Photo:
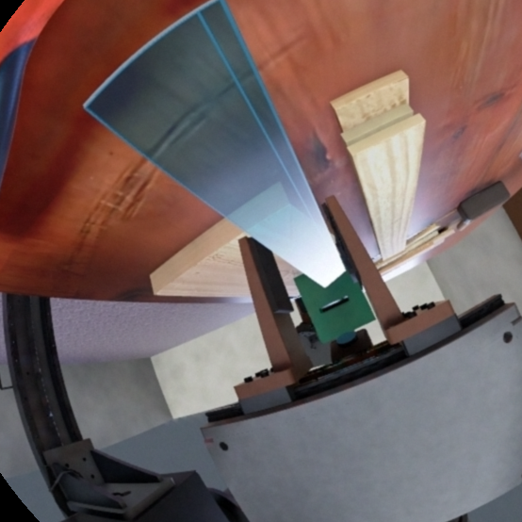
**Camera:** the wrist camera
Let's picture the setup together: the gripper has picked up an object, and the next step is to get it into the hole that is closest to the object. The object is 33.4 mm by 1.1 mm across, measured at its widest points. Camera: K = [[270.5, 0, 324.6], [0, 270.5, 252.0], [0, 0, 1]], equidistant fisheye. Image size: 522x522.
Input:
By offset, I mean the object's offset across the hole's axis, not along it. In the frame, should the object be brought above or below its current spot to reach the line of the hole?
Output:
Below
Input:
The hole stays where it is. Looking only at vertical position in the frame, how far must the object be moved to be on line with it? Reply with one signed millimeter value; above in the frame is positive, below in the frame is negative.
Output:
-32.0 mm
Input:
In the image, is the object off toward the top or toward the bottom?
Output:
Top
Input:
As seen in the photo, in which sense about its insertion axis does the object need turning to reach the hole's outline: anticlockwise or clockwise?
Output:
clockwise
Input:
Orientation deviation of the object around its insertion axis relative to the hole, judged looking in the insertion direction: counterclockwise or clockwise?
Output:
counterclockwise
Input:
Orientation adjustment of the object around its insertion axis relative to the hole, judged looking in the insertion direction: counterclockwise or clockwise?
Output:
clockwise
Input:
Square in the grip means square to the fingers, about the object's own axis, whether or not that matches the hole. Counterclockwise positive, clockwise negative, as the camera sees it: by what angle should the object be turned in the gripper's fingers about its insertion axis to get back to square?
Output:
-17°
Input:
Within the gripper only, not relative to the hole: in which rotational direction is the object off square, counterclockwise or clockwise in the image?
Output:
Counterclockwise
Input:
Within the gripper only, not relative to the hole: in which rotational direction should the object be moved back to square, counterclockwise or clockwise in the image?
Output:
Clockwise
